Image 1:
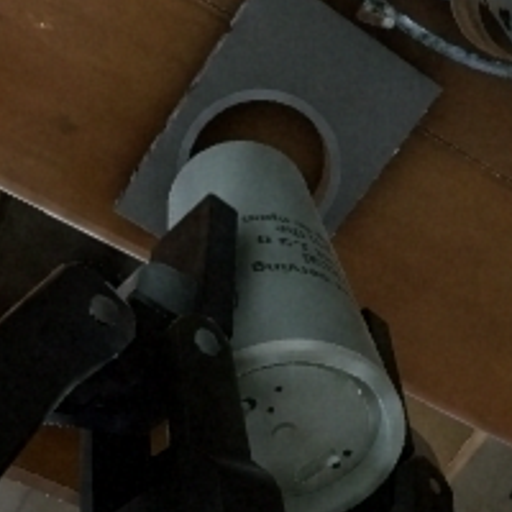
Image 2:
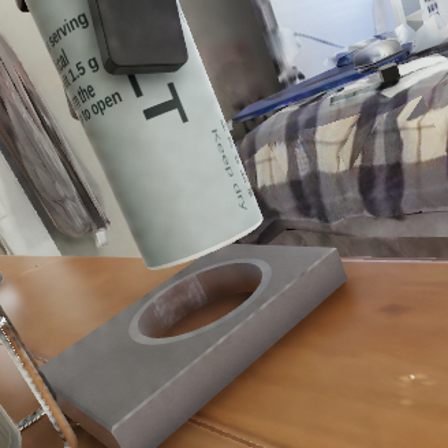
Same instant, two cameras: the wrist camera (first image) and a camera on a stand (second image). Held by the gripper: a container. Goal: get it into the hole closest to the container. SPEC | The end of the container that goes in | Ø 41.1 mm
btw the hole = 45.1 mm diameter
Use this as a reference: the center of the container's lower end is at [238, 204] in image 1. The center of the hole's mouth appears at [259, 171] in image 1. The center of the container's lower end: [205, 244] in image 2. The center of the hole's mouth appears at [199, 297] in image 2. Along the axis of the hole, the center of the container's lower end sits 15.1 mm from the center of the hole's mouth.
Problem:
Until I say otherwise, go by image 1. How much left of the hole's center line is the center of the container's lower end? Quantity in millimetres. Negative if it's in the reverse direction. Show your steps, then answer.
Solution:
Leading end at [238, 204], hole at [259, 171]
Gap along the axis ≈ 15.1 mm
Pushed straight in, it lands at [235, 189]
Its miss has a component of 27.4 px left
Scale that way ≈ 3.19 px/mm
Offset = 27.4 / 3.19 = 8.6 mm
Answer: 8.6
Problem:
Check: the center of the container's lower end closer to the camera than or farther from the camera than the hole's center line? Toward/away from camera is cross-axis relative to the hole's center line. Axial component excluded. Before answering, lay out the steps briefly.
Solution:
Image 1: leading end at [238, 204], hole at [259, 171]
Image 2: leading end at [205, 244], hole at [199, 297]
Let g be the gap along the axis, d the offset away from image 1's camera, and s the offset to the right in image 1
s ≈ -8.6 mm
In image 1 it looks 7.2 mm out along the axis: 0.27 g + 0.96 d + 0.07 s = 7.2
In image 2 it looks 14.5 mm out along the axis: 0.93 g + 0.35 d + 0.1 s = 14.5
Solving: g = 15.1 mm, d = 3.9 mm
Answer: farther
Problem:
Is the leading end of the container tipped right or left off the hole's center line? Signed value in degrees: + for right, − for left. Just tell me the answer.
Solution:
0
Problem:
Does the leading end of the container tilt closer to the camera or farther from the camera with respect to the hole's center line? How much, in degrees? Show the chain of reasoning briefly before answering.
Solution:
Leading end at [238, 204]
50 mm back along its center line: [258, 299]
If it were straight, that would be at [250, 270]
The difference has a component of 31.3 px farther from the camera
At about 4.02 px/mm, that's 31.3 / 4.02 = 7.8 mm
Its back end leans asin(7.8 / 50) = 9° that way, so its leading end points closer to the camera
Answer: 9° closer
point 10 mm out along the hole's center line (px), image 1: [262, 180]
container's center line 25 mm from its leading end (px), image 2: [174, 172]
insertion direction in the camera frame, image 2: [0.37, 0.85, 0.38]
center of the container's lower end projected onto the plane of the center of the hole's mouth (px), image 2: [223, 283]
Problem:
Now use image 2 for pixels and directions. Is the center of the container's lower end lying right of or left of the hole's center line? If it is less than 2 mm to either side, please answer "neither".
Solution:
right
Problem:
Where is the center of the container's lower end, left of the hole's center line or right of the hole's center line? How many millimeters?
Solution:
9.3 mm right
